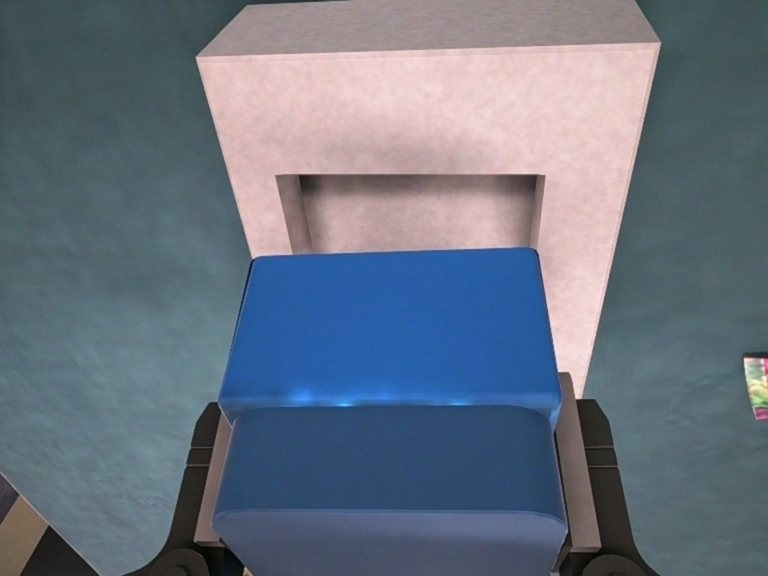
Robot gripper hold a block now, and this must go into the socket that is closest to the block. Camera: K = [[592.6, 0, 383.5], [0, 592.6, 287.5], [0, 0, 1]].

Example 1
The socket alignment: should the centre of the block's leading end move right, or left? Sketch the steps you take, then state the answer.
Leading end at x=400, y=336, socket at x=411, y=278
Gap along the axis ≈ 23.7 mm
Pushed straight in, it lands at x=409, y=277
Its miss has a component of 2.2 px left
Scale that way ≈ 3.47 px/mm
Offset = 2.2 / 3.47 = 0.6 mm
So: Right
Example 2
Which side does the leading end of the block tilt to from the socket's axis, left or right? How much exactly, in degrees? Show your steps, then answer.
Leading end at x=400, y=336
50 mm back along its center line: x=395, y=534
If it were straight, that would be at x=373, y=519
The difference has a component of 24.4 px right
At about 5.02 px/mm, that's 24.4 / 5.02 = 4.9 mm
Its rear end leans asin(4.9 / 50) = 6° that way, so its leading end points left
So: 6 degrees left
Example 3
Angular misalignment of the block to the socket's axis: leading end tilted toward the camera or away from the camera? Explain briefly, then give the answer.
Leading end at x=400, y=336
50 mm back along its center line: x=395, y=534
If it were straight, that would be at x=373, y=519
The difference has a component of 14.0 px away from the camera
At about 2.39 px/mm, that's 14.0 / 2.39 = 5.9 mm
Its rear end leans asin(5.9 / 50) = 7° that way, so its leading end points toward the camera
So: Toward
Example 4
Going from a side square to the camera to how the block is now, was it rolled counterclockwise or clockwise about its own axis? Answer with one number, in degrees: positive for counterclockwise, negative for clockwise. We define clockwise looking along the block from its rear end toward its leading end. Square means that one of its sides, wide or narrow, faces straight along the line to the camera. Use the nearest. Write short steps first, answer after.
Across its leading end, its midline runs from x=282, y=339 to x=524, y=334
Square to the camera, that would run from x=280, y=333 to x=523, y=340
So it's rolled about 5° counterclockwise
So: 5
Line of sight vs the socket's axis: 41 degrees
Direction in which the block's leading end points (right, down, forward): [0.04, -0.75, 0.66]
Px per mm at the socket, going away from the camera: 2.6
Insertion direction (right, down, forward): [0.13, -0.66, 0.74]
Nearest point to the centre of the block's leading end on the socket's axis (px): x=403, y=337
